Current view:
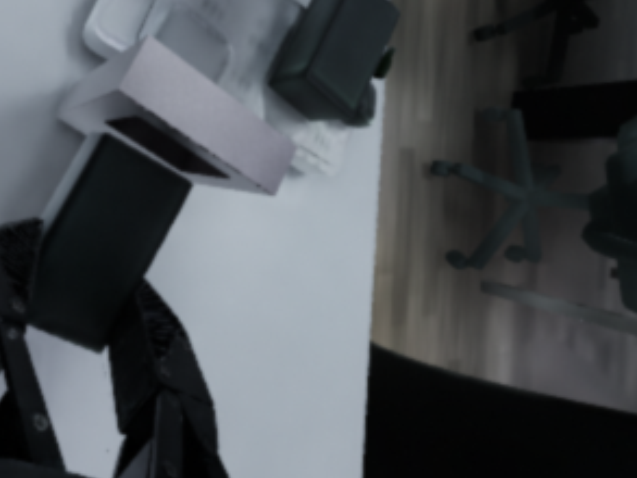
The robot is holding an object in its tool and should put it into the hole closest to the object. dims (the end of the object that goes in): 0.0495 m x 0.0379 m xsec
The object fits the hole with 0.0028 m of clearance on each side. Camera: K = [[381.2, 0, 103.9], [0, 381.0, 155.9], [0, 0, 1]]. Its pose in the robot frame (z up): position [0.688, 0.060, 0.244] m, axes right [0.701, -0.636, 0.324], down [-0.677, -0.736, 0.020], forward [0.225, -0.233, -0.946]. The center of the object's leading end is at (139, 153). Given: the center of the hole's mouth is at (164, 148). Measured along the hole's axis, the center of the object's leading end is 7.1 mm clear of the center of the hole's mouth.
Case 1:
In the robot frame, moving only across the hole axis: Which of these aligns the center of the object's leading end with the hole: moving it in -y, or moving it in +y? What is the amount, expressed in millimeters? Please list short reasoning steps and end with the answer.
Move right ≈ 9.2 mm, along [0.28, -0.88, 0.39]
Move away from the camera ≈ -3.1 mm, along [0.12, -0.37, -0.92]
y: 9.2 × -0.88 + -3.1 × -0.37 = -6.9 mm
Answer: -y, 6.9 mm

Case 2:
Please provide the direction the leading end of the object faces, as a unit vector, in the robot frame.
[0.94, 0.32, 0.10]

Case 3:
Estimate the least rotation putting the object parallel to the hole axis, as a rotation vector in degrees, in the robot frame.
[-2, 6, -2]

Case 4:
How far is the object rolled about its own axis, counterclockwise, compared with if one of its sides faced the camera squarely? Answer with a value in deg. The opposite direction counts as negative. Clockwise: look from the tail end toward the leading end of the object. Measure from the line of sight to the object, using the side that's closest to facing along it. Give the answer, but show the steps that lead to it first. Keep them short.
Across its leading end, its midline runs from (97, 129) to (179, 177)
Square to the camera, that would run from (96, 130) to (183, 177)
So it's rolled about 16° clockwise
Answer: -16

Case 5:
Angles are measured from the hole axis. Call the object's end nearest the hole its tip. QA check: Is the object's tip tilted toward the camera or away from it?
The tip is tilted 6° toward the camera.

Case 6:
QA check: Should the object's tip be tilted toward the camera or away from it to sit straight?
The tip should be tilted 6° away from the camera.

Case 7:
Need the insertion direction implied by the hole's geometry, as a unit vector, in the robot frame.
[0.95, 0.30, 0.00]

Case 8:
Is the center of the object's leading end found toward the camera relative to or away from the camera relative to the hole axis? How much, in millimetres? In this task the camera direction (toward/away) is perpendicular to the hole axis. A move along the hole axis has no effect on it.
Hard to tell from this view: somewhere between 8.0 mm toward and 11.0 mm away. I'd look again from closer, or from another side.

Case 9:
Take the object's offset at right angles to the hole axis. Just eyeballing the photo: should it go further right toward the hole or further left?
It should go further right.

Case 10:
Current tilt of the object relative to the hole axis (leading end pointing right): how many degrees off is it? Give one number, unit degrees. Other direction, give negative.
1

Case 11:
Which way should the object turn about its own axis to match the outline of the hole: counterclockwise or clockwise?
Clockwise

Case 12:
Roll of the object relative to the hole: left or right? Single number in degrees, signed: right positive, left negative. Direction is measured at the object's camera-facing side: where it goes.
-6

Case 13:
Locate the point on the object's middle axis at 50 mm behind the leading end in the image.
(89, 244)

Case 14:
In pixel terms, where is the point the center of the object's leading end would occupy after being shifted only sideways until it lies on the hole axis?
(157, 161)

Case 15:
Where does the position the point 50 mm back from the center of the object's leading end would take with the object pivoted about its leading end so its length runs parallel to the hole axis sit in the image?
(90, 246)

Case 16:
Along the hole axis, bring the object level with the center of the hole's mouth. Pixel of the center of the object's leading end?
(146, 141)
